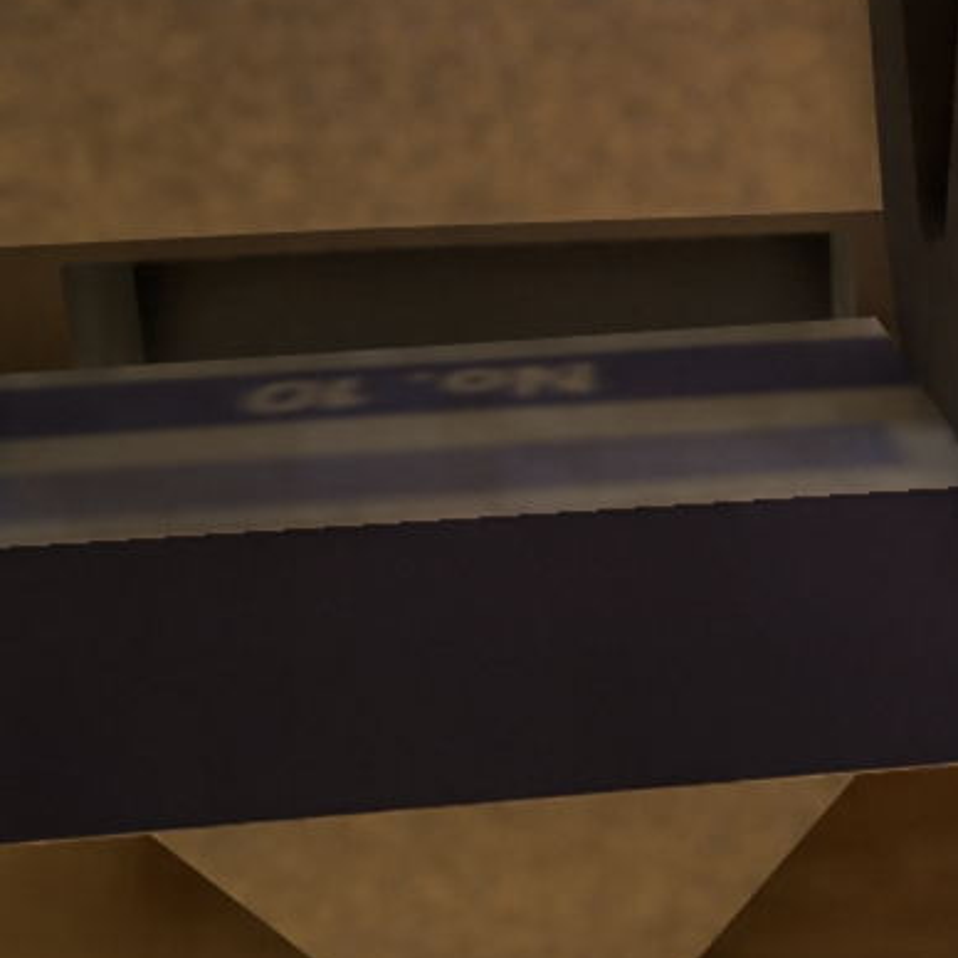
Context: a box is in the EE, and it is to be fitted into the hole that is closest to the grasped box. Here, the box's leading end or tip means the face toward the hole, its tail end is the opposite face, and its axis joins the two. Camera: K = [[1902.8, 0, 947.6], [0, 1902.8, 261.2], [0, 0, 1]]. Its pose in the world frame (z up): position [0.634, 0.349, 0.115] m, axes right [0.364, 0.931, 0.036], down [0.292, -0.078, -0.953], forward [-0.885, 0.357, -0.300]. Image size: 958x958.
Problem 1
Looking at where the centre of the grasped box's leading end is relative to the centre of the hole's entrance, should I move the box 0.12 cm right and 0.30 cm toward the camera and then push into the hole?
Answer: Not yet. That move goes the wrong way. Swing the box's tail end 4° away from the camera, pivoting on its leading end. Shift the box 0.12 cm right and 0.30 cm away from the camera. Then push it straight in.

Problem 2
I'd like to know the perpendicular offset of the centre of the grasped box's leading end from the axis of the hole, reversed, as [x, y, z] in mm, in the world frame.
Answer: [0.1, 0.5, -3.1]

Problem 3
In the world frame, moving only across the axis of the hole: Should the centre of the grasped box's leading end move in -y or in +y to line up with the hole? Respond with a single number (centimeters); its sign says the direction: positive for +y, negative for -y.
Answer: 0.05

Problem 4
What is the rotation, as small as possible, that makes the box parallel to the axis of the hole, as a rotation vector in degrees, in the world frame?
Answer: [1, 4, 1]

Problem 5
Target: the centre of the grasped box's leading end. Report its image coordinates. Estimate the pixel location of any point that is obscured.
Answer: x=433, y=459

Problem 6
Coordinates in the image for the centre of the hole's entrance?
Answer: x=478, y=346

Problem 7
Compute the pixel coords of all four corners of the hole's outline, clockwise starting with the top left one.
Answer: x=58, y=263, x=855, y=223, x=858, y=421, x=90, y=472

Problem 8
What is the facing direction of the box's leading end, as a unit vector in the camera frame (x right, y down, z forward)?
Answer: [-0.16, -0.23, 0.96]

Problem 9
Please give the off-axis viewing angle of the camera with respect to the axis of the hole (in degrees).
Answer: 20°

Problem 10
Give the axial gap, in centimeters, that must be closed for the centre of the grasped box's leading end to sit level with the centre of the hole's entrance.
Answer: 2.63 cm

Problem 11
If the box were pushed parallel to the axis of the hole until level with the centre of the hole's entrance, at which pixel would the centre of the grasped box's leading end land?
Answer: x=469, y=302

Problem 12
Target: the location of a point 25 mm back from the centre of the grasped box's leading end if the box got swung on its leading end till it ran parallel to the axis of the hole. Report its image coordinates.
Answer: x=379, y=699

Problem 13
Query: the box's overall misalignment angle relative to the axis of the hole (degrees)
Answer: 5°
